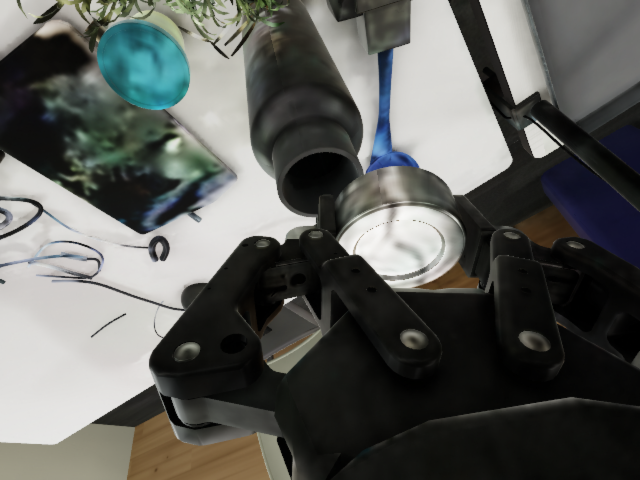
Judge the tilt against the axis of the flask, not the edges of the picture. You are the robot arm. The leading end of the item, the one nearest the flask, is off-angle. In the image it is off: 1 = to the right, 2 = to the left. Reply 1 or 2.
1

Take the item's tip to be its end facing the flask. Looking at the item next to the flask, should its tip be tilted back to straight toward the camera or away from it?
Its tip should be tilted back toward the camera.

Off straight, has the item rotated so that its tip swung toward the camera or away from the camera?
Away from the camera

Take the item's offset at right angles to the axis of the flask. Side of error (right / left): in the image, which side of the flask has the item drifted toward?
Right
